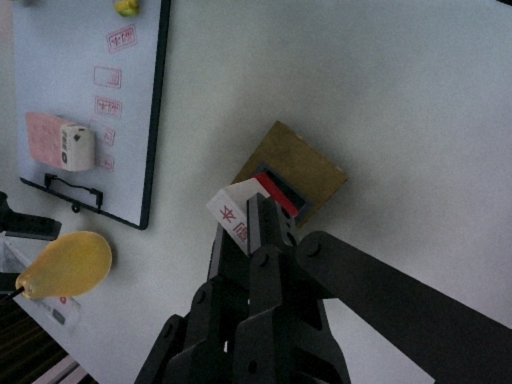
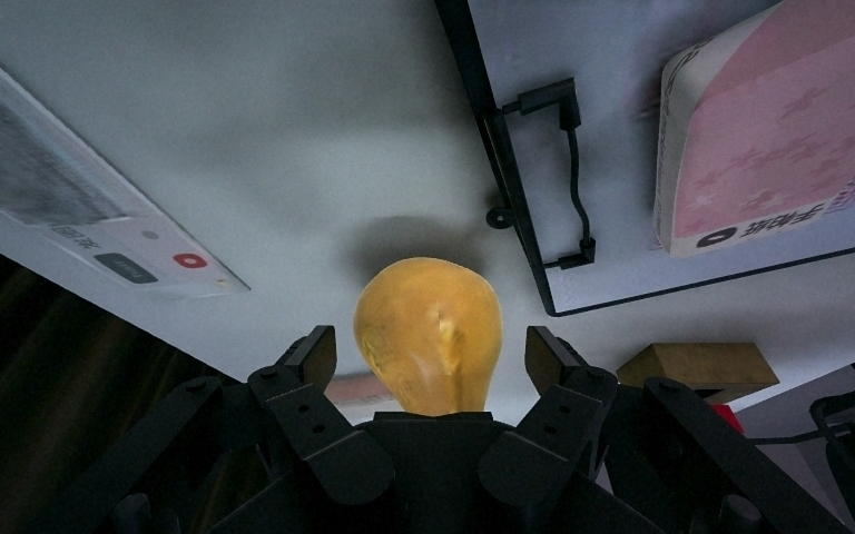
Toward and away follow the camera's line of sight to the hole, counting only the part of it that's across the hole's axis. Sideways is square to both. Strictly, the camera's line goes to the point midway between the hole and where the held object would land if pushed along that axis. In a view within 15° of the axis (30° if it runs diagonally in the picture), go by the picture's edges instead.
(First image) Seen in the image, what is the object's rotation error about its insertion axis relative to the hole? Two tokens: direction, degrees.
clockwise 8

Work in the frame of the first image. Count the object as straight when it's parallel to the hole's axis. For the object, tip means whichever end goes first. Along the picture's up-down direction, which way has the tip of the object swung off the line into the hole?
Downward
